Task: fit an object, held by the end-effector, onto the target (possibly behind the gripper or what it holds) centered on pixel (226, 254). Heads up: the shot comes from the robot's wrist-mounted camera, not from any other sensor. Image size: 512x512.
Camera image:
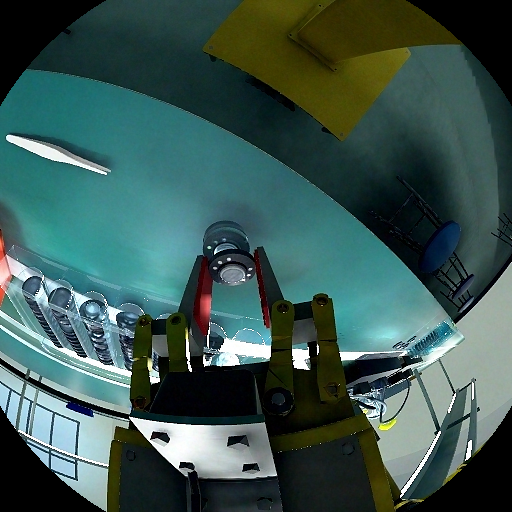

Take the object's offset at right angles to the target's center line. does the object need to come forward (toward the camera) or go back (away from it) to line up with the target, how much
forward, 7.7 mm
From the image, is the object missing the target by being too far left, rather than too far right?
No
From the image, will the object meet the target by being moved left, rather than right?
Yes
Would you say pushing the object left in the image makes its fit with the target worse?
No
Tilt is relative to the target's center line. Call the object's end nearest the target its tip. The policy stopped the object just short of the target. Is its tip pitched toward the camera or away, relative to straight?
Its tip is pitched toward the camera.
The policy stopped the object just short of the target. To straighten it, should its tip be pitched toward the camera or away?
Its tip should be pitched away from the camera.
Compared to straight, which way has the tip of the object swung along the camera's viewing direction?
Toward the camera
